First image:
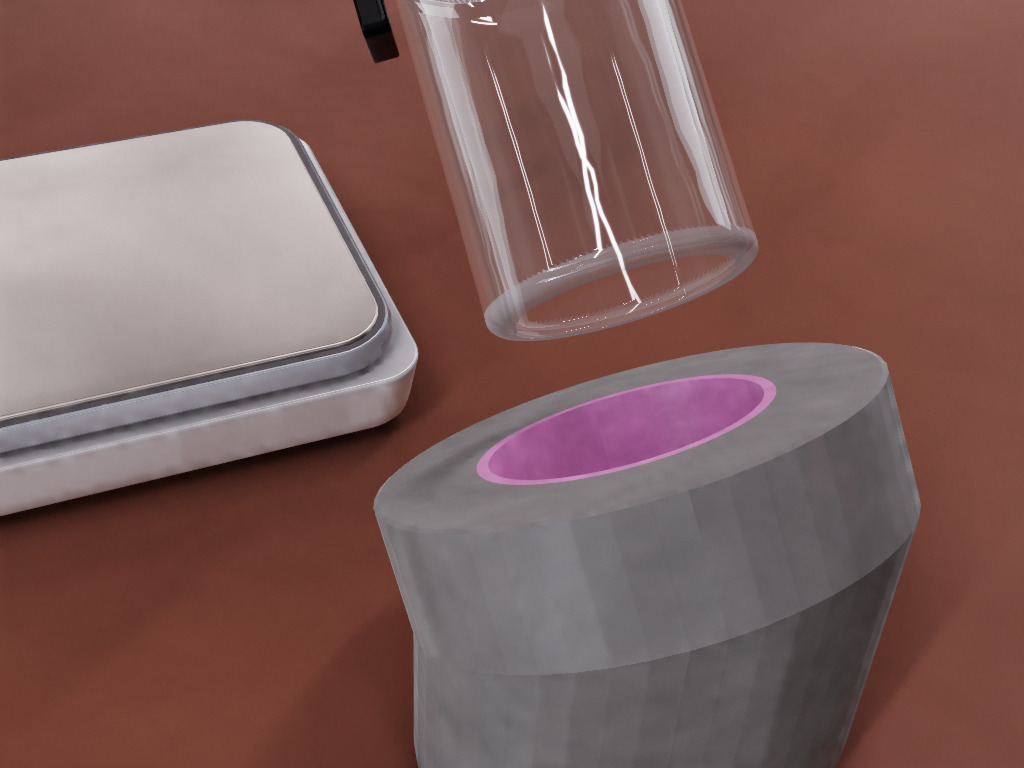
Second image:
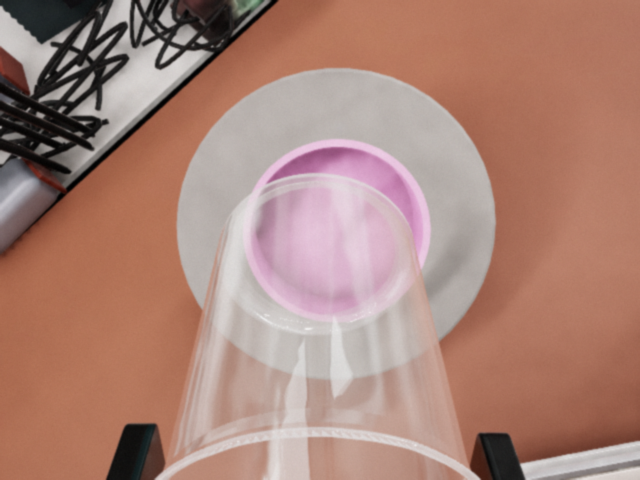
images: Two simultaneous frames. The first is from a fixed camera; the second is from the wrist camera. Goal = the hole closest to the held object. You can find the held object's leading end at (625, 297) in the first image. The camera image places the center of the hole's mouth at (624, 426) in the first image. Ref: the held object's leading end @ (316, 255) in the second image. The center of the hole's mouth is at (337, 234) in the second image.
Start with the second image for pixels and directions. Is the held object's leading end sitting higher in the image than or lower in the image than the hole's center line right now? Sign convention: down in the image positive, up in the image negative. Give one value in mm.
0.6

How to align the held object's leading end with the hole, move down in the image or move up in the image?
up

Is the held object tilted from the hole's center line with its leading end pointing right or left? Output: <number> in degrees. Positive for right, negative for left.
1.0

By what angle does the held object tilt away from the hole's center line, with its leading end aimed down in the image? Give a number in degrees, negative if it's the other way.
-21.4

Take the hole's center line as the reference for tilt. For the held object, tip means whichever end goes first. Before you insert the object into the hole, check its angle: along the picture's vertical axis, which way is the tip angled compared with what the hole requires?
Up
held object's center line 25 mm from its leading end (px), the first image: (595, 199)
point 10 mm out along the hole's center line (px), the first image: (613, 386)
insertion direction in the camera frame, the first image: [0.28, 0.94, 0.20]
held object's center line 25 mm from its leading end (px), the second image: (316, 304)
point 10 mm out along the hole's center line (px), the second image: (338, 240)
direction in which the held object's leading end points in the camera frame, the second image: [0.00, -0.57, 0.82]
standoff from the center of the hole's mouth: 29.5 mm
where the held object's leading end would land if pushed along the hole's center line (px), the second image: (315, 236)
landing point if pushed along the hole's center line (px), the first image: (657, 415)
